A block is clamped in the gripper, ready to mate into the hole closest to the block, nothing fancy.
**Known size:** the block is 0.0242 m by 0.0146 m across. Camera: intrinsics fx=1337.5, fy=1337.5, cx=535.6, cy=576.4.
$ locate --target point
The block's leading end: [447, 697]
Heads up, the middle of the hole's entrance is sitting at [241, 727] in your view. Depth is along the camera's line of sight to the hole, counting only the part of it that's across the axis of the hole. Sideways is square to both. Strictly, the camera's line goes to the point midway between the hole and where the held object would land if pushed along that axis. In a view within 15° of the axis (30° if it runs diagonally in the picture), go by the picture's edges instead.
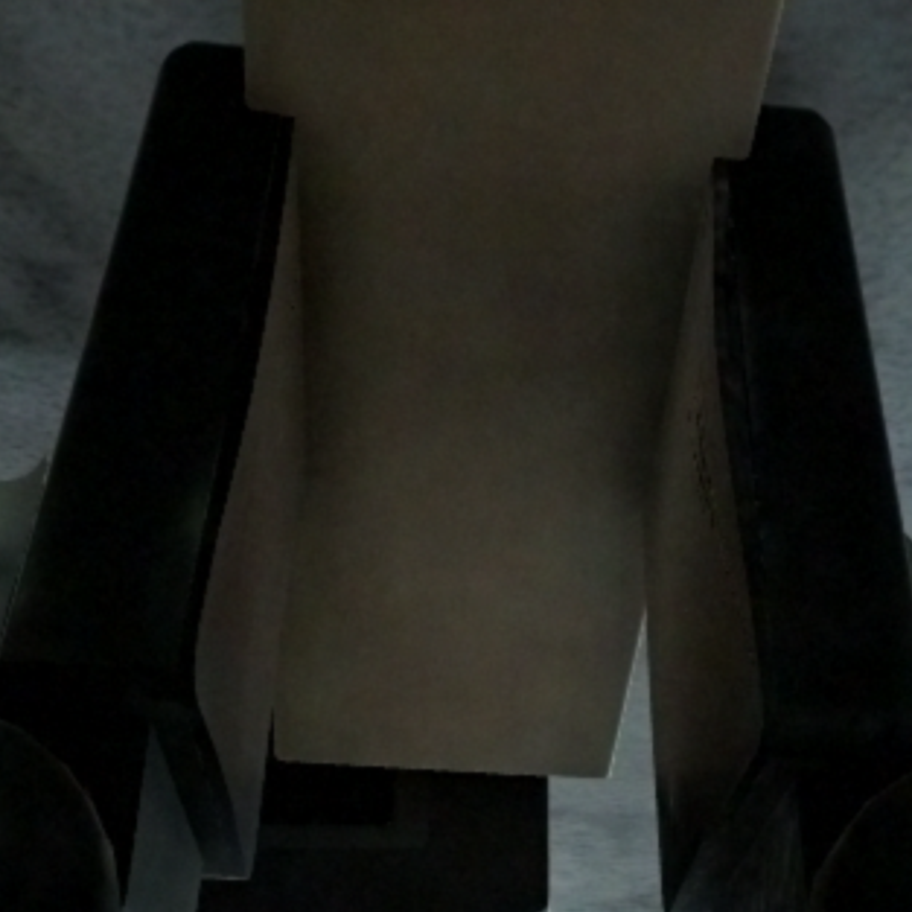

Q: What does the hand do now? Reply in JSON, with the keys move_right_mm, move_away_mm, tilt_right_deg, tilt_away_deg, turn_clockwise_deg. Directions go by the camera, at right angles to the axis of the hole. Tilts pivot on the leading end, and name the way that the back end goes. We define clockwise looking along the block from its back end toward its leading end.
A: {"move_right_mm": -15.8, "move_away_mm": 9.2, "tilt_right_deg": -16, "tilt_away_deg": -17, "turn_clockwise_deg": 0}
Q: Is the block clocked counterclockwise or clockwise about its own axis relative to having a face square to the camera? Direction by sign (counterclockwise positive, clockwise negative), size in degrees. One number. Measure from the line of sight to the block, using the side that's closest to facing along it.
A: 2
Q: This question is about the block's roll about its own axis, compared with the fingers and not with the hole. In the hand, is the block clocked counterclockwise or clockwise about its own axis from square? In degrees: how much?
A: 0 deg
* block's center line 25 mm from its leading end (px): [471, 433]
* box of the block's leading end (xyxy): [273, 619, 610, 782]
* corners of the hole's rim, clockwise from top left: [99, 636], [401, 635], [392, 825], [70, 825]
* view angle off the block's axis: 42 deg
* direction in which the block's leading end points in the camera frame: [-0.10, 0.73, 0.68]
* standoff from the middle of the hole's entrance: 11 mm
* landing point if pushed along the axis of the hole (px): [457, 741]
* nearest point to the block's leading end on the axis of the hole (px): [210, 682]
